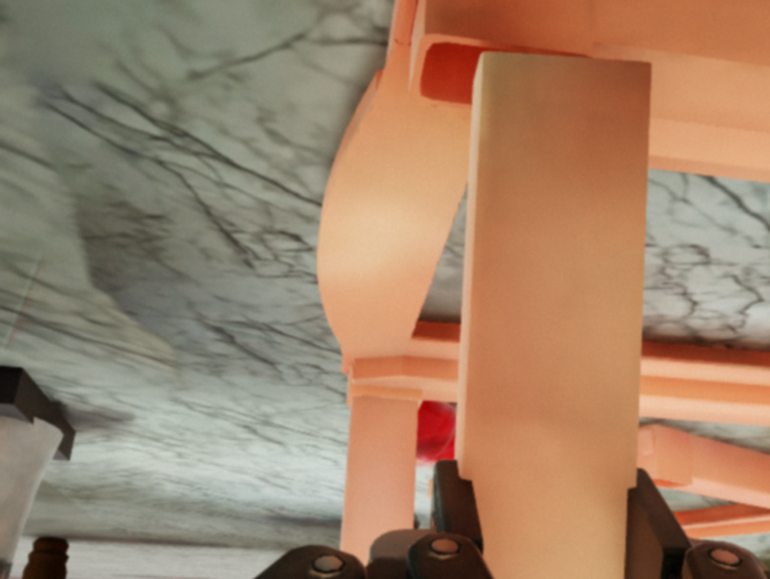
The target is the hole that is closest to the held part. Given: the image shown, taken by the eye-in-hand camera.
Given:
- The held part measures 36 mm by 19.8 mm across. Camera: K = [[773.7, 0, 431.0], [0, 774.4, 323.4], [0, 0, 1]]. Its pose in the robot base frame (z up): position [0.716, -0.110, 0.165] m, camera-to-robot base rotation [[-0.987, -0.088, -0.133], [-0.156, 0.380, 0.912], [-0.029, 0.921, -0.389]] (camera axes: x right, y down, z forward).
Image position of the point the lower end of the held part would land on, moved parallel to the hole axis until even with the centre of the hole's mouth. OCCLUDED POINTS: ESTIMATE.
(557, 44)

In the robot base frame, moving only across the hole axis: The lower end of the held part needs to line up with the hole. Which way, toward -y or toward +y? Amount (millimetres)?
+y, 14 mm

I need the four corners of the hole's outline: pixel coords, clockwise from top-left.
(428, 38), (587, 60), (560, 116), (415, 98)

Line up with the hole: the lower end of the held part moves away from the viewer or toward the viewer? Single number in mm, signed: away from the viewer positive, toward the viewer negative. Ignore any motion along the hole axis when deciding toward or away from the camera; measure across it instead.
10

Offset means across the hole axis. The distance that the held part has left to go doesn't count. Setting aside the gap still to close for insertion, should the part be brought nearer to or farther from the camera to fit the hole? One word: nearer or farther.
farther

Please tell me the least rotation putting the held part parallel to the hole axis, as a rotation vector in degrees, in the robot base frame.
[20, 2, 0]

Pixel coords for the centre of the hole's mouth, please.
(498, 80)

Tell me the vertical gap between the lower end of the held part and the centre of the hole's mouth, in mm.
8 mm

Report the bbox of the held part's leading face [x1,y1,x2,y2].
[472, 50, 654, 95]

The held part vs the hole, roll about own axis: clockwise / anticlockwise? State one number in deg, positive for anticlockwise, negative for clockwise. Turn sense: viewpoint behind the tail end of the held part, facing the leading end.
6

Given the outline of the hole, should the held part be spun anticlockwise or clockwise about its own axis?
Clockwise

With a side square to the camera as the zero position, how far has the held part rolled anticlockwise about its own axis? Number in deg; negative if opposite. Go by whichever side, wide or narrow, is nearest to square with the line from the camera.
-11

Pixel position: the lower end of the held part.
(558, 74)

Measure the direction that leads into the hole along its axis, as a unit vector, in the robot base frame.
[0.00, 0.00, -1.00]

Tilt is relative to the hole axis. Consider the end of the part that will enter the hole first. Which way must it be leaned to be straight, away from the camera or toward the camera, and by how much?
Away from the camera, 19°

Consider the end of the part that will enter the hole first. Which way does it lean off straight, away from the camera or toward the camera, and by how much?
Toward the camera, 19°
